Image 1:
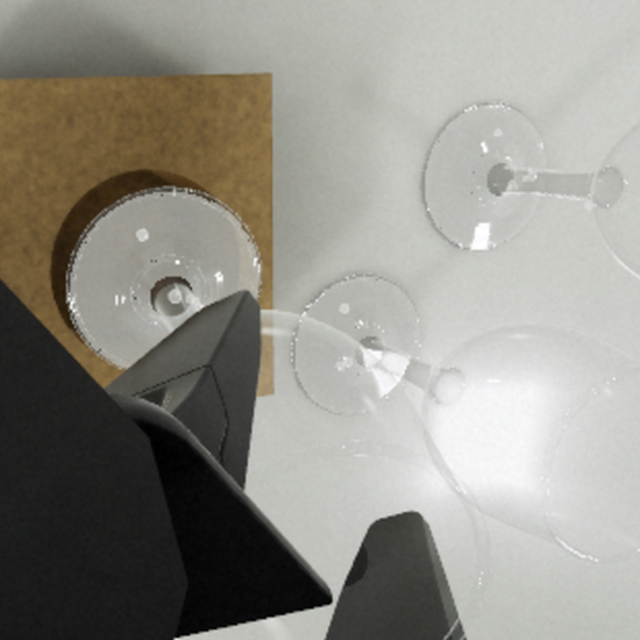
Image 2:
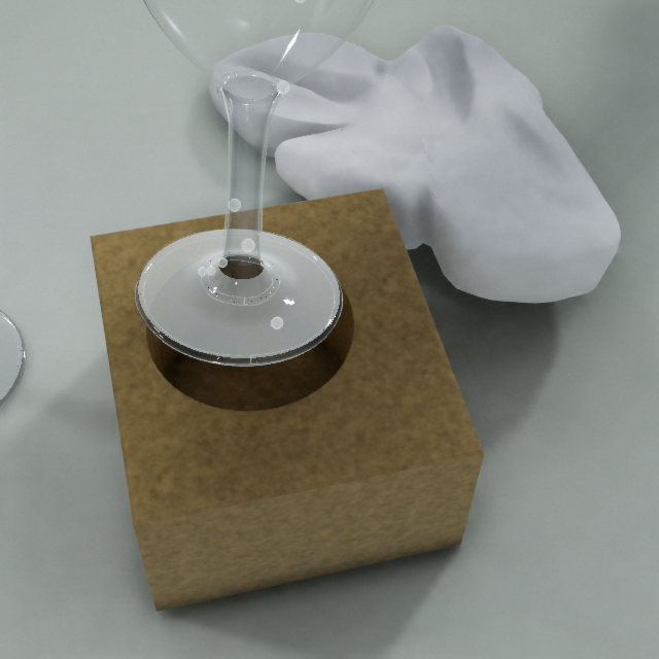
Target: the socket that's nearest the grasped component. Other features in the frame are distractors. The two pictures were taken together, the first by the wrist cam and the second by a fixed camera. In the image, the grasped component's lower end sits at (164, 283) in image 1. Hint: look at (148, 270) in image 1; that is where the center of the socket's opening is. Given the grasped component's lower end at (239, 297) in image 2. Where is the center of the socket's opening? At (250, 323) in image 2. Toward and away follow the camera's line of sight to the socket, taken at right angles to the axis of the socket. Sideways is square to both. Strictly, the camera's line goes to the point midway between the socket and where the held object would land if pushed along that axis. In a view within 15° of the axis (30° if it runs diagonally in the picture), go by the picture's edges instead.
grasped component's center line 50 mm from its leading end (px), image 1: (200, 354)
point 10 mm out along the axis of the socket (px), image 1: (158, 275)
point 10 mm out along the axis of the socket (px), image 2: (249, 301)
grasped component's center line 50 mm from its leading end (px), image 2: (249, 138)
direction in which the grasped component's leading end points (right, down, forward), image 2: [-0.10, 0.75, 0.66]
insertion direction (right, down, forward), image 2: [-0.02, 0.61, 0.80]
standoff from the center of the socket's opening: 9.0 mm
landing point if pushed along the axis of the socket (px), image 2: (241, 317)
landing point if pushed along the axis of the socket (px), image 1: (155, 278)

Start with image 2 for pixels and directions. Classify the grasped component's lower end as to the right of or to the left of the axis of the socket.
left

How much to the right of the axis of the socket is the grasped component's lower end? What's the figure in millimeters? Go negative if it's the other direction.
-2.5

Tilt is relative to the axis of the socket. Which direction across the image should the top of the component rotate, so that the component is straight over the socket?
Left

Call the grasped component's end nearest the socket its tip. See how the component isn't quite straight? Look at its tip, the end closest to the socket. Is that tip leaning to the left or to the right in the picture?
Left

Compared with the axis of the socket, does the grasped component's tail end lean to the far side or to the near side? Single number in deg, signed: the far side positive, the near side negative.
11

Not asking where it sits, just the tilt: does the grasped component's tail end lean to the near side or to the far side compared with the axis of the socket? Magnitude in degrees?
far side, 11 deg

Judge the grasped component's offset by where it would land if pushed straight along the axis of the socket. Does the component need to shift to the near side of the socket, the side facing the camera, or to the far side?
near

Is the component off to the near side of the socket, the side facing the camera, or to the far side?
far
